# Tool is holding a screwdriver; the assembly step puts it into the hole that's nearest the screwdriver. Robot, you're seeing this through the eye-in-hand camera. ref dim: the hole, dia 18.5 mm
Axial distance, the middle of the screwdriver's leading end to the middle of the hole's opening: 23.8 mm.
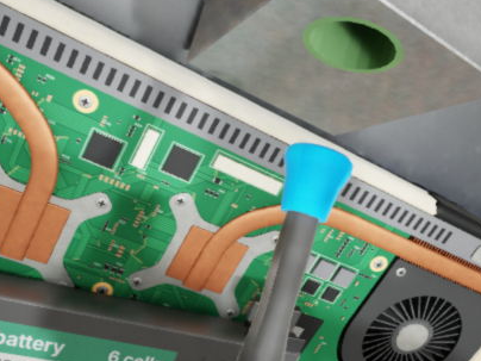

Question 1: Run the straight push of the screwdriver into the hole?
No. Swing the screwdriver's back end 3° to the near side, pivoting on its leading end. Move the screwdriver 2.6 mm to the near side. Then slide it straight in.
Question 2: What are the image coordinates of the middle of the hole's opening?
(352, 47)
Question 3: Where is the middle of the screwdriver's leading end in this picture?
(320, 153)
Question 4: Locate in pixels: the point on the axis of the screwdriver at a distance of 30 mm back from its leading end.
(279, 295)
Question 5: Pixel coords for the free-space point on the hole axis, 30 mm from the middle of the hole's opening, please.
(318, 179)
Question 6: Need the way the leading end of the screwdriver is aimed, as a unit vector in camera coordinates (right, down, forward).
[0.29, -0.94, 0.17]
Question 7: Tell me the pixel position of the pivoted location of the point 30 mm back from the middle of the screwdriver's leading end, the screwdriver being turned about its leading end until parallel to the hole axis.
(284, 296)
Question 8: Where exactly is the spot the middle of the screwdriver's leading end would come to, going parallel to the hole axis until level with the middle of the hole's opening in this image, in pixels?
(346, 52)
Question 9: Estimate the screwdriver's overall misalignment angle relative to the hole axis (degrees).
3°
